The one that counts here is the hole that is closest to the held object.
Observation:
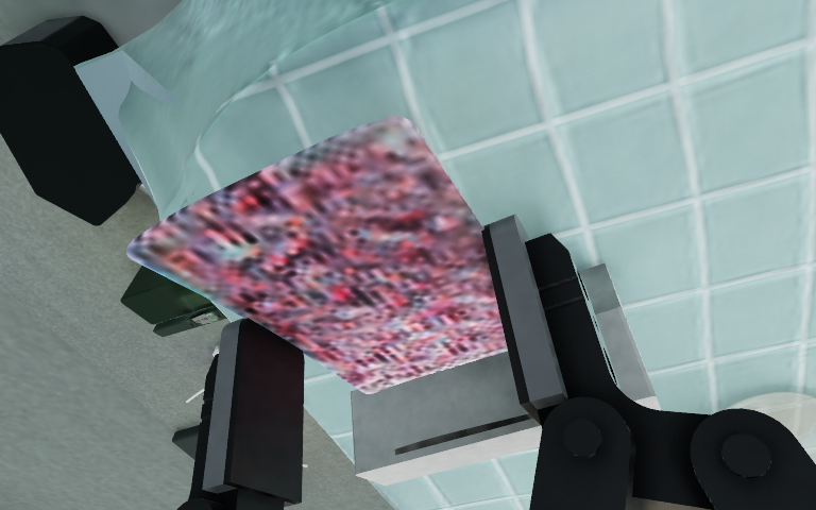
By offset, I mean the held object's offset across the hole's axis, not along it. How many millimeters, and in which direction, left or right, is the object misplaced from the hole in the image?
8.4 mm, right
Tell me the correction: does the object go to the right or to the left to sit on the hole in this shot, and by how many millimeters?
To the left, 8.4 millimeters
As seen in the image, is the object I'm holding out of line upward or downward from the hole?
upward
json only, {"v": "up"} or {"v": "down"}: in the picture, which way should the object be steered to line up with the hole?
{"v": "down"}
